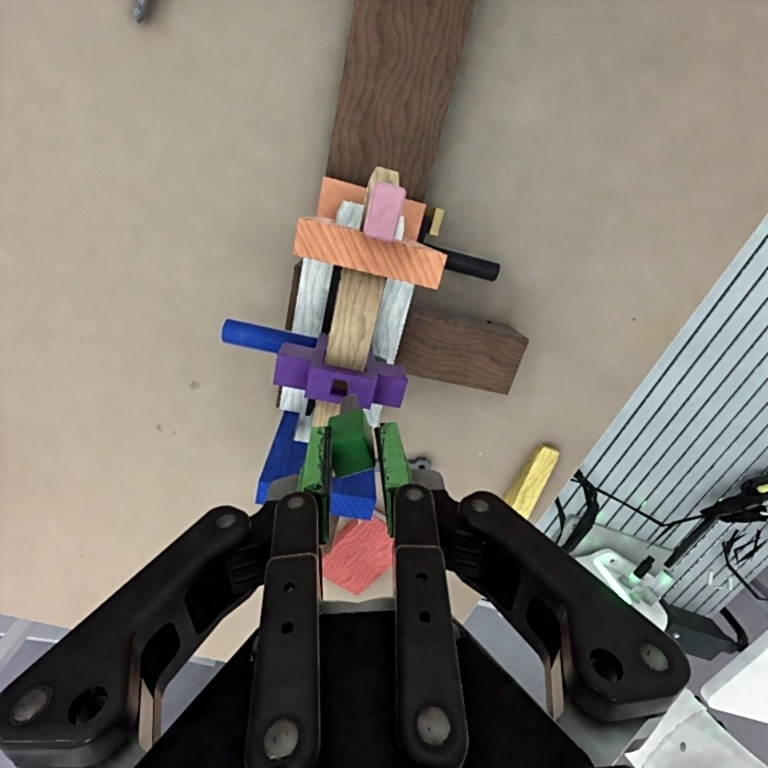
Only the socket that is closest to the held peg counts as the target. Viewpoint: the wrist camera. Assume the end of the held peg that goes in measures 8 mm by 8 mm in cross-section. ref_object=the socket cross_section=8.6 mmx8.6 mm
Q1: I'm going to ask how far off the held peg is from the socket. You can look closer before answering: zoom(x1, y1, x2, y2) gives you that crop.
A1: zoom(290, 340, 390, 440)
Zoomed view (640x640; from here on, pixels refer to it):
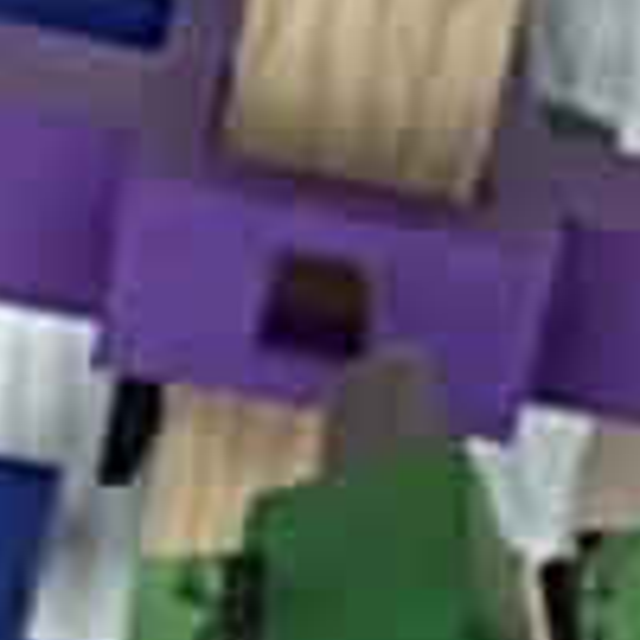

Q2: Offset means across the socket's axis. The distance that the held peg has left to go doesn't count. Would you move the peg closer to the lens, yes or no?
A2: No

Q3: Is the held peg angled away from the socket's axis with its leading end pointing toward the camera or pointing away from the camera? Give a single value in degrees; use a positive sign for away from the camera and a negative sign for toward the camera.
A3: 0

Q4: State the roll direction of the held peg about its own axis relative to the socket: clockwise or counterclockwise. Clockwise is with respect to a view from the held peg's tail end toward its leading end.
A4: Counterclockwise
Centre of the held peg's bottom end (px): [391, 381]
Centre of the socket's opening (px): [323, 313]
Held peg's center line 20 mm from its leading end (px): [389, 502]
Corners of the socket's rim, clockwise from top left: [278, 251], [390, 273], [368, 373], [257, 352]
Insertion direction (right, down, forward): [-0.06, -0.39, 0.92]
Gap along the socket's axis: 16.9 mm
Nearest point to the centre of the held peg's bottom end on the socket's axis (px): [315, 401]
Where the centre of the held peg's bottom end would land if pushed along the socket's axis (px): [394, 294]
